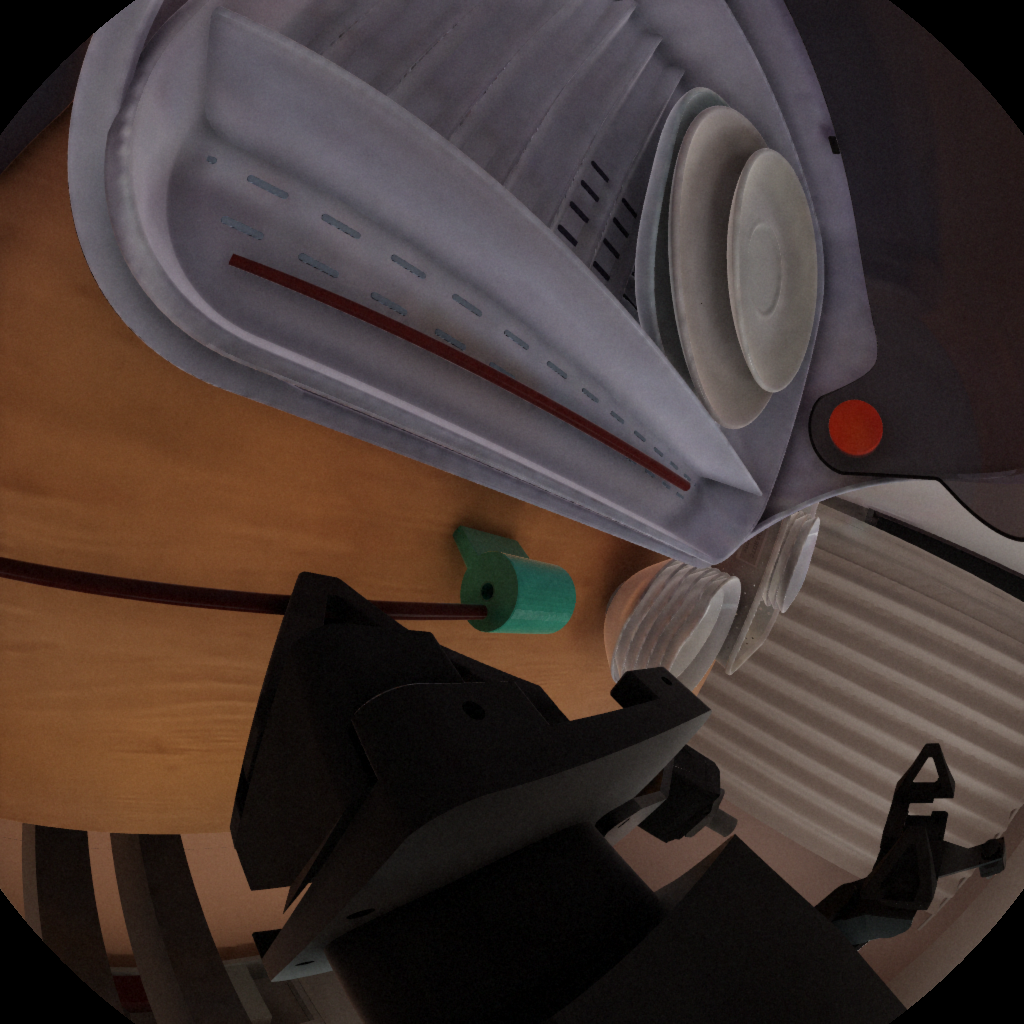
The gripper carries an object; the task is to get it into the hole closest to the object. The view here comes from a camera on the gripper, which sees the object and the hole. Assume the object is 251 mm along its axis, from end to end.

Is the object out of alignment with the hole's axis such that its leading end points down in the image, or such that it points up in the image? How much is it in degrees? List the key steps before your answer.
Leading end at (481, 611)
50 mm back along its center line: (383, 610)
If it were straight, that would be at (378, 600)
The difference has a component of 8.2 px down in the image
At about 2.92 px/mm, that's 8.2 / 2.92 = 2.8 mm
Its tail end leans asin(2.8 / 50) = 3° that way, so its leading end points up in the image
Final answer: Up, 3 deg
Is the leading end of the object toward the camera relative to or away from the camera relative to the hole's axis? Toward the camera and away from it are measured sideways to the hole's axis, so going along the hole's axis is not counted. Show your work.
Leading end at (481, 611), hole at (487, 591)
Gap along the axis ≈ 4.3 mm
Pushed straight in, it lands at (488, 612)
Its miss has a component of 3.9 px toward the camera
Scale that way ≈ 1.66 px/mm
Offset = 3.9 / 1.66 = 2.3 mm
Final answer: Toward
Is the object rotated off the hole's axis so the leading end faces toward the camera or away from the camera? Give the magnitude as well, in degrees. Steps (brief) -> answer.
Leading end at (481, 611)
50 mm back along its center line: (383, 610)
If it were straight, that would be at (378, 600)
The difference has a component of 5.7 px toward the camera
At about 1.53 px/mm, that's 5.7 / 1.53 = 3.7 mm
Its tail end leans asin(3.7 / 50) = 4° that way, so its leading end points away from the camera
Final answer: Away, 4 deg
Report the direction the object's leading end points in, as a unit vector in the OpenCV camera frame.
[0.61, 0.17, 0.77]
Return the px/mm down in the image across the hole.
2.3
